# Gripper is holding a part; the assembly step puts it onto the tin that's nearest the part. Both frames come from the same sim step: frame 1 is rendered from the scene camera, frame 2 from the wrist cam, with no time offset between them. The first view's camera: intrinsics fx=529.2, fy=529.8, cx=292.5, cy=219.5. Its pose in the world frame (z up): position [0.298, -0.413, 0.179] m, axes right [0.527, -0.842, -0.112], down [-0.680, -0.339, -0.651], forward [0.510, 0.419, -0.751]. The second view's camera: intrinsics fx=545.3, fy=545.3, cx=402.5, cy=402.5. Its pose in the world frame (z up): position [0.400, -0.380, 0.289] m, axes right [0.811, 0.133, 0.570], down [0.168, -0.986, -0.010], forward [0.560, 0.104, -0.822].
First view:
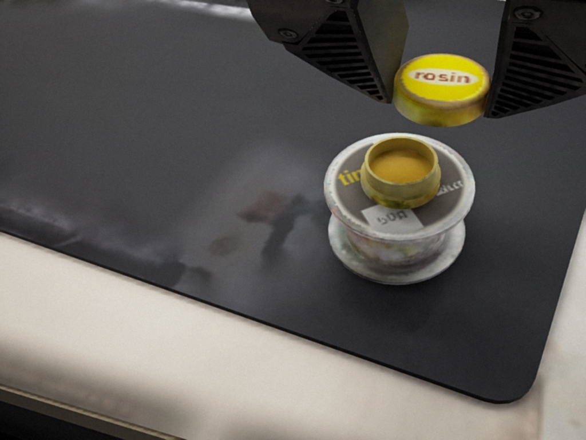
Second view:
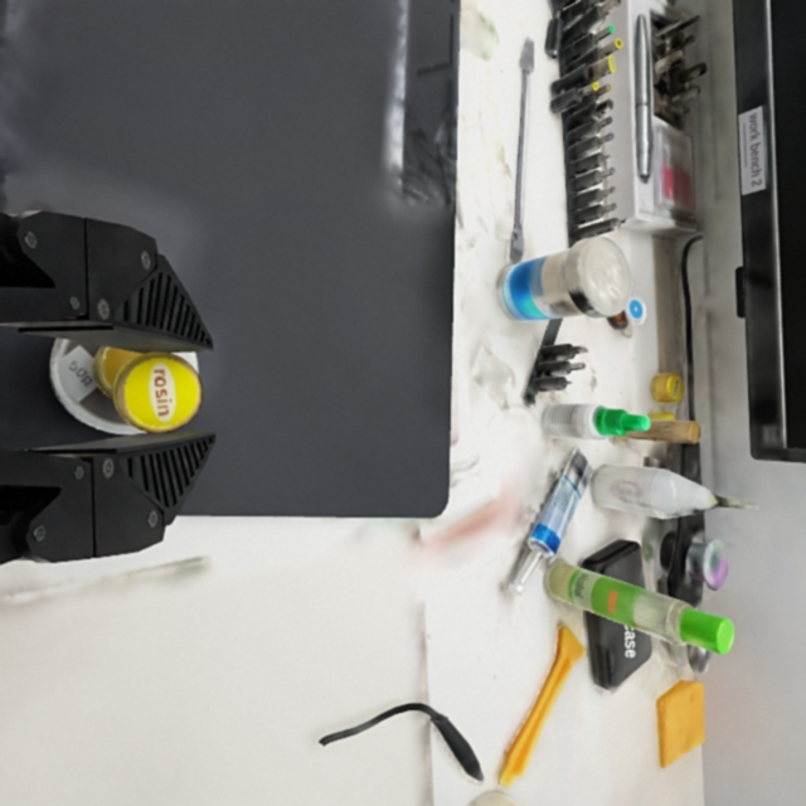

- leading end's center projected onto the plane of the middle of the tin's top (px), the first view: [432, 159]
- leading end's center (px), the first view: [439, 98]
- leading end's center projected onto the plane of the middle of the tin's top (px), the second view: [144, 394]
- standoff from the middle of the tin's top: 27 mm
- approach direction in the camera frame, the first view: [0.11, 0.65, 0.75]
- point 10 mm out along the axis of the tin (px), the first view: [402, 138]
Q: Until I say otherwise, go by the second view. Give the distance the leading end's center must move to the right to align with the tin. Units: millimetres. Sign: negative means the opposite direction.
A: -3
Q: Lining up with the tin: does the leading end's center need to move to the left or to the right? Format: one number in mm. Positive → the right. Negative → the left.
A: -3
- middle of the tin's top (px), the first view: [400, 159]
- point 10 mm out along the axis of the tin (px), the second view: [140, 366]
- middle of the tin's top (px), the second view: [136, 367]
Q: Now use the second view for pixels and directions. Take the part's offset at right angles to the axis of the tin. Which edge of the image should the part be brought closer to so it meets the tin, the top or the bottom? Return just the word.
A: top
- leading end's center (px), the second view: [157, 392]
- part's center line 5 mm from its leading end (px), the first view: [441, 85]
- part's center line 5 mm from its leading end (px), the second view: [160, 392]
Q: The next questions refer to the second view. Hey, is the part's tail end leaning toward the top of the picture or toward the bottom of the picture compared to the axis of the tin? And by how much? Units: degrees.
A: down, 0.5 degrees
